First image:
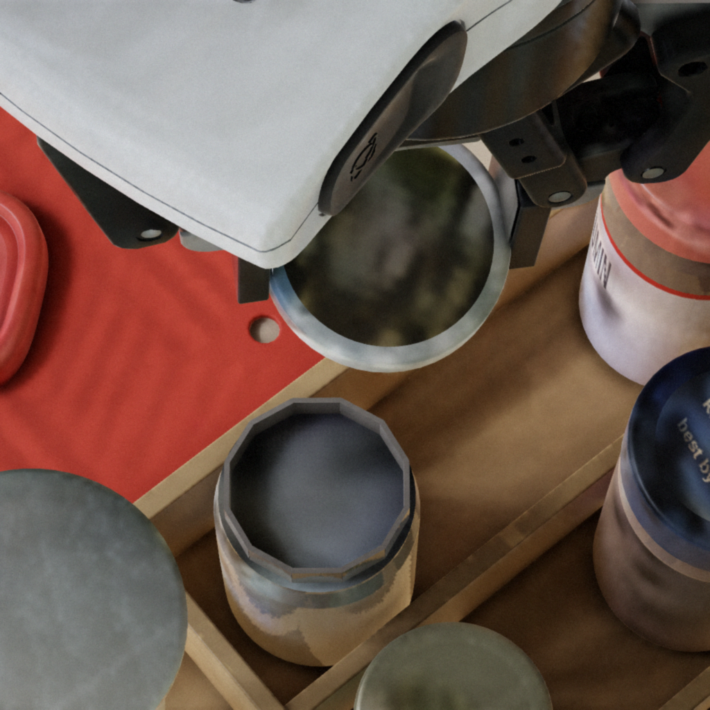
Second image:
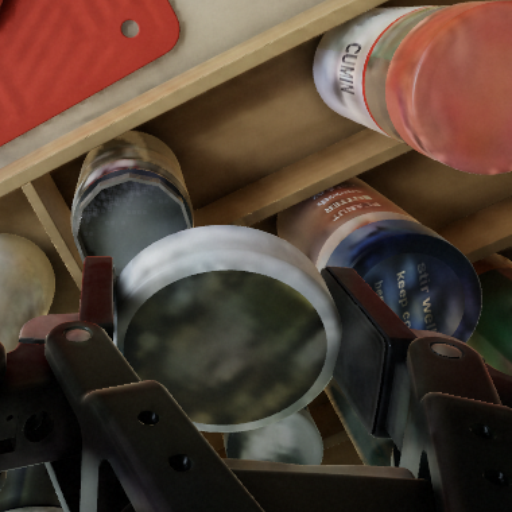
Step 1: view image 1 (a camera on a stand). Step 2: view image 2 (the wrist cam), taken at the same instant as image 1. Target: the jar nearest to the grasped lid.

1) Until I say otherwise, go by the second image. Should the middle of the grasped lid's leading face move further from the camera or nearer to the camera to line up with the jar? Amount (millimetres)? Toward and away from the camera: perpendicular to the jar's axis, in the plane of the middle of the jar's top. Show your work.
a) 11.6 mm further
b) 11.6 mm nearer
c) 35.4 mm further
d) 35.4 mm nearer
The second image: leading end at (216, 317), jar at (132, 234)
The first image: leading end at (383, 249), jar at (316, 484)
Let g be the gap along the axis, d the offset away from the second image's camera, and s the offset to the right in the second image
s ≈ 21.7 mm
In the second image it looks 20.6 mm out along the axis: 0.33 g + 0.94 d - 0.12 s = 20.6
In the first image it looks 50.8 mm out along the axis: 0.33 g - 0.9 d + 0.29 s = 50.8
Solving: g = 103.3 mm, d = -11.6 mm
Final answer: a

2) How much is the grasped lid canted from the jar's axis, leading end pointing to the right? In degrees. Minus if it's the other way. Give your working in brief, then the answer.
Leading end at (216, 317)
10 mm back along its center line: (221, 346)
If it were straight, that would be at (222, 337)
The difference has a component of 1.7 px to the left
At about 4.36 px/mm, that's 1.7 / 4.36 = 0.4 mm
Its tail end leans asin(0.4 / 10) = 2° that way, so its leading end points to the right
Final answer: 2

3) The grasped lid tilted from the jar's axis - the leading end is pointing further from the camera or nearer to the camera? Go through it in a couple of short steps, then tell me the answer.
Leading end at (216, 317)
10 mm back along its center line: (221, 346)
If it were straight, that would be at (222, 337)
The difference has a component of 9.5 px further from the camera
At about 3.96 px/mm, that's 9.5 / 3.96 = 2.4 mm
Its tail end leans asin(2.4 / 10) = 14° that way, so its leading end points nearer to the camera
Final answer: nearer
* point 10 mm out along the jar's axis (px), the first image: (315, 471)
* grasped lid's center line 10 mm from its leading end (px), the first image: (385, 240)
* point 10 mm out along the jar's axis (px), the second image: (132, 243)
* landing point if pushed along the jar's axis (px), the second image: (181, 200)
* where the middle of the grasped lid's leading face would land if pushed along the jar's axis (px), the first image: (379, 416)

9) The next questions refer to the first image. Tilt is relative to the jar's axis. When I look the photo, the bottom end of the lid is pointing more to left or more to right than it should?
left

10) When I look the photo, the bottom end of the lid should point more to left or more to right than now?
right
